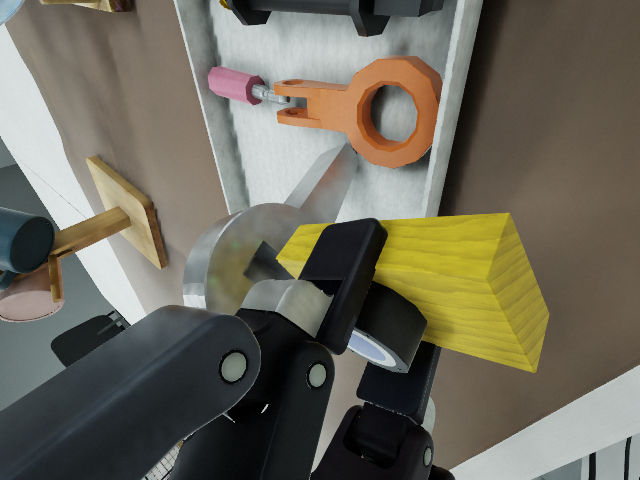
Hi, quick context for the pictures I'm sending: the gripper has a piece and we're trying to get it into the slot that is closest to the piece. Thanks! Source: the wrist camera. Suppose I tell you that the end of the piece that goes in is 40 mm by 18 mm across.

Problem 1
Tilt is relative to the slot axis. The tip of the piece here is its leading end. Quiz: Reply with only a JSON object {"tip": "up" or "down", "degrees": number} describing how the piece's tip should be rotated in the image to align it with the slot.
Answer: {"tip": "down", "degrees": 7}
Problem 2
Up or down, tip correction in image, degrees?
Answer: Down 7°
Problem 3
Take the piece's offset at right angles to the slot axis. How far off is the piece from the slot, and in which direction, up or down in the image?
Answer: 3.5 mm up
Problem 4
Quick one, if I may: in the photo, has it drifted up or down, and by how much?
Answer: Up, 3.5 mm
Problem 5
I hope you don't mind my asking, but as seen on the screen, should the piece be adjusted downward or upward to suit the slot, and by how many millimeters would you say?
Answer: Downward, 3.5 mm
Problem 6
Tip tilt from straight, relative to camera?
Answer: 2° away from the camera.
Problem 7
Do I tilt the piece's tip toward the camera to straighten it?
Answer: Yes.
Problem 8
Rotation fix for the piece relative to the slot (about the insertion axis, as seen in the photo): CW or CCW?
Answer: CCW
